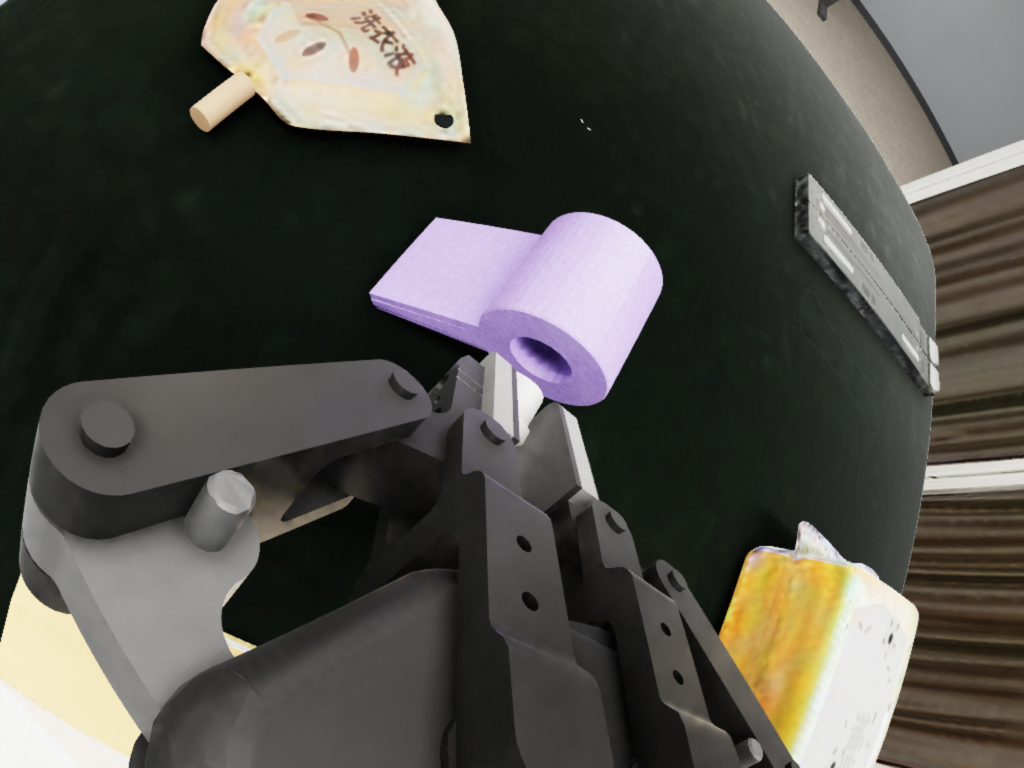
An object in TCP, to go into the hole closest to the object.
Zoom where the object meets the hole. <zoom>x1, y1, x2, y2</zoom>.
<zoom>460, 280, 600, 420</zoom>
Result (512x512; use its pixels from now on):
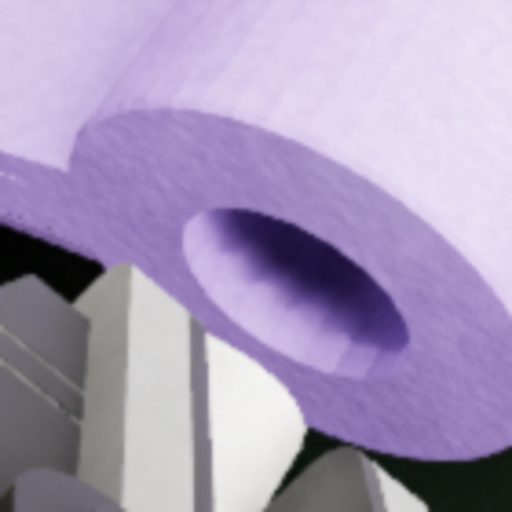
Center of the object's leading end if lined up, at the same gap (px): [231, 396]
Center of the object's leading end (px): [219, 382]
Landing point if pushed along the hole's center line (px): [284, 281]
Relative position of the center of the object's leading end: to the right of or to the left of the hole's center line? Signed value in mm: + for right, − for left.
-1.3
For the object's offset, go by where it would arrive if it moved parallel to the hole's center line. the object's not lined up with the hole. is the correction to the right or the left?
to the right
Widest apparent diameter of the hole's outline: 259 px
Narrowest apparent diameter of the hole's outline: 118 px
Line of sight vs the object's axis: 67.7°
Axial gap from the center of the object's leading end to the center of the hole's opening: 9.9 mm
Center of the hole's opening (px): [295, 296]
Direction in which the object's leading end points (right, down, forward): [0.50, -0.78, 0.37]
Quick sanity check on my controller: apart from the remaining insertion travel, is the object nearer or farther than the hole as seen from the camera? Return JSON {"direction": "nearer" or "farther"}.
{"direction": "nearer"}
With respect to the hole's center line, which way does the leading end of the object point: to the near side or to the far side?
Near side
